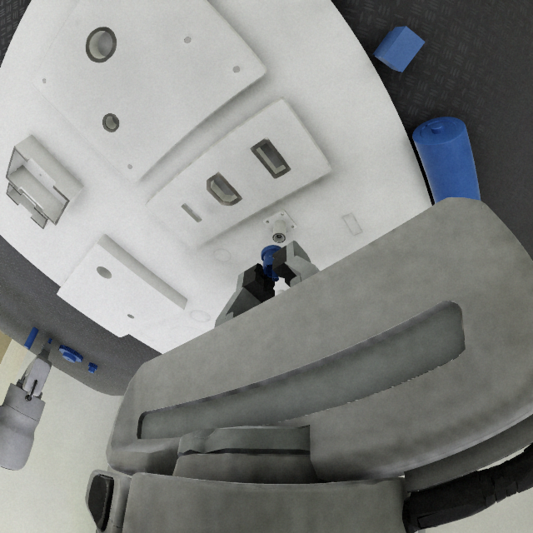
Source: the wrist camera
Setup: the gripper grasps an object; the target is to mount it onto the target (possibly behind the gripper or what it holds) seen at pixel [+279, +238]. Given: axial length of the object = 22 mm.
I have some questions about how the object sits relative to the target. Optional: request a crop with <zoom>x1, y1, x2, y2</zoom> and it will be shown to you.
<zoom>220, 200, 320, 300</zoom>
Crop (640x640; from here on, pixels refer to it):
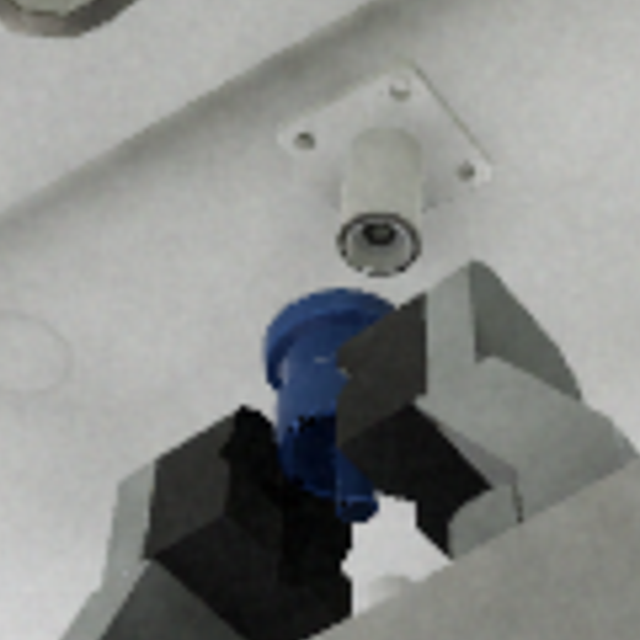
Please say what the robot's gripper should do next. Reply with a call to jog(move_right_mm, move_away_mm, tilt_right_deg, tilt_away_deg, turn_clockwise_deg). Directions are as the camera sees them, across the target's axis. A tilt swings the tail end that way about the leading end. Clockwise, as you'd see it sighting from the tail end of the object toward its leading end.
jog(3.4, -3.3, -9, 1, 0)
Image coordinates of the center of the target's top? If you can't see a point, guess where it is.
(378, 247)
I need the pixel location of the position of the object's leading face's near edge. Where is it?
(340, 284)
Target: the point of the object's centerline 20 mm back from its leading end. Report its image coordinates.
(356, 493)
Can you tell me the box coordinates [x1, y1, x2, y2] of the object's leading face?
[261, 284, 410, 393]
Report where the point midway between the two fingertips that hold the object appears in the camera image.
(345, 407)
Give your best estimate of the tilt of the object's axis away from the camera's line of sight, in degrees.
43 degrees
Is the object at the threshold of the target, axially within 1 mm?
no
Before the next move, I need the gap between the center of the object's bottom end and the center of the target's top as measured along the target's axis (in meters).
0.011 m
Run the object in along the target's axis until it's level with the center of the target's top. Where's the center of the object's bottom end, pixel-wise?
(343, 268)
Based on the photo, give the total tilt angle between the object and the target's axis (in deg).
9 degrees
